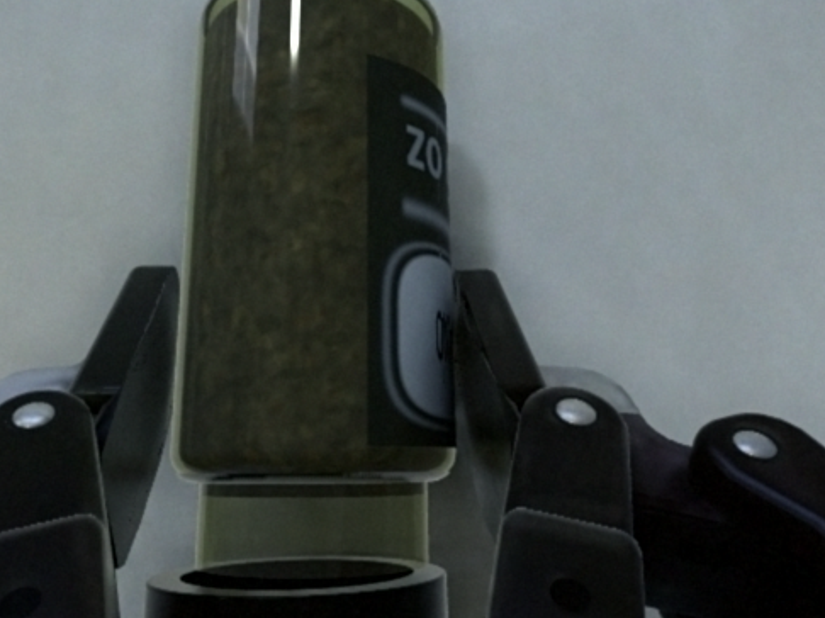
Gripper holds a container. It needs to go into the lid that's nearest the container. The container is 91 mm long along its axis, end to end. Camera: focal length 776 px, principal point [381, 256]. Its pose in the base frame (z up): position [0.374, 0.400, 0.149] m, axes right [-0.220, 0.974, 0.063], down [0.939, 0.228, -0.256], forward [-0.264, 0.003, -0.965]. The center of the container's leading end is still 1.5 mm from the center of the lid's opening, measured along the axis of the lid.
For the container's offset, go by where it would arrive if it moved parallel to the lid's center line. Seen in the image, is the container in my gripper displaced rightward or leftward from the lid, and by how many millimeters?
Rightward, 2.2 mm
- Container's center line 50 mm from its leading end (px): [318, 242]
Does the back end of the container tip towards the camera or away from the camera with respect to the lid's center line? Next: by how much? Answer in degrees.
0.0 deg
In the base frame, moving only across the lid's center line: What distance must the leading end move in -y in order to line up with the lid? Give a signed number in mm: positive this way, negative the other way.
2.2
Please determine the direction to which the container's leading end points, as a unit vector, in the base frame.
[0.97, 0.22, 0.01]
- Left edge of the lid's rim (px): [179, 576]
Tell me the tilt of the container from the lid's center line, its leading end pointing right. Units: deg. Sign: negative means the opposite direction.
-0.7
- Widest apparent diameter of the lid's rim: 235 px
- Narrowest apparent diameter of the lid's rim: 31 px
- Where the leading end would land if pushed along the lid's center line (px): [313, 573]
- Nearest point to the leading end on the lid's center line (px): [298, 562]
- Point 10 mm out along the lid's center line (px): [299, 503]
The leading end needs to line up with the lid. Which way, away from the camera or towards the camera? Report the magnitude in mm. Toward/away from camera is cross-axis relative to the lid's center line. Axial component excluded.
Away, 1.7 mm
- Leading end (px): [313, 562]
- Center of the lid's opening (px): [298, 572]
